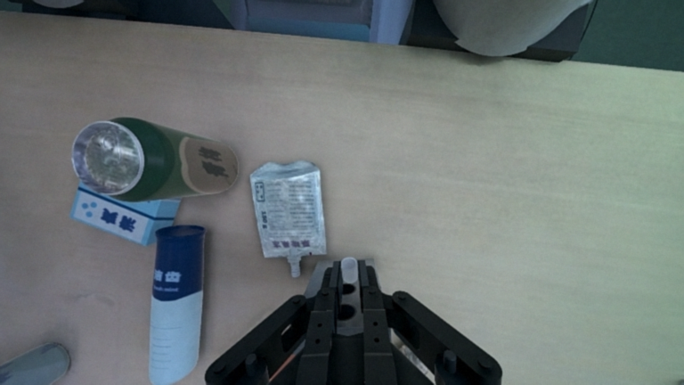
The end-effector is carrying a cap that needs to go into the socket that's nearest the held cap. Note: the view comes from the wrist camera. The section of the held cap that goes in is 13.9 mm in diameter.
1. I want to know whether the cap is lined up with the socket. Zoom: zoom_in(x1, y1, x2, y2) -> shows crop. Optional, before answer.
zoom_in(310, 220, 410, 320)
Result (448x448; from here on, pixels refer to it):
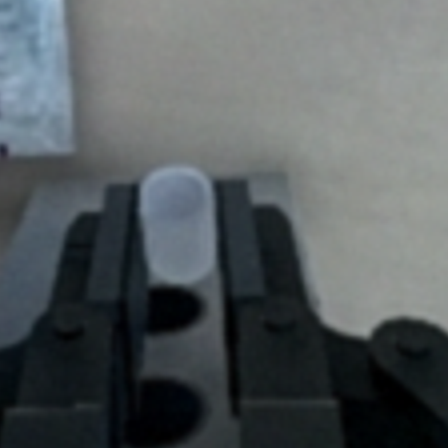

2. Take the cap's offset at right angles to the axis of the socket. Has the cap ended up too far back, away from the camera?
No

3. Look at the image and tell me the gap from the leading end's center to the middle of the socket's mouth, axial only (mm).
13.6

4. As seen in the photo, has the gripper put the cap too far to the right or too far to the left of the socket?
It has put it too far to the right.

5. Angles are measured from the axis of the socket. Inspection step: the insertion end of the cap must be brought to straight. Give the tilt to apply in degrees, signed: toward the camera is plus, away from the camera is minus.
24°

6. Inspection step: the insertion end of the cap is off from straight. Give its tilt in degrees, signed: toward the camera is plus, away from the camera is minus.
-24°

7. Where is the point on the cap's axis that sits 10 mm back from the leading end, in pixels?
(178, 222)

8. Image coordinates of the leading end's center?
(181, 258)

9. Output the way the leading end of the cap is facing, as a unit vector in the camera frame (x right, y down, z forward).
[0.08, 0.88, 0.46]

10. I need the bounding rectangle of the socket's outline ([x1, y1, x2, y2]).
[115, 286, 202, 334]

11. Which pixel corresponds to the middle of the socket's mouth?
(158, 309)

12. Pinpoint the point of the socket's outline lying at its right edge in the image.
(202, 306)

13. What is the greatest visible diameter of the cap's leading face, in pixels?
71

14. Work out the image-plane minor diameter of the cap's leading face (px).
59

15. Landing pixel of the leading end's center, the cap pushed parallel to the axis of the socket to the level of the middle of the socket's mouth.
(186, 324)
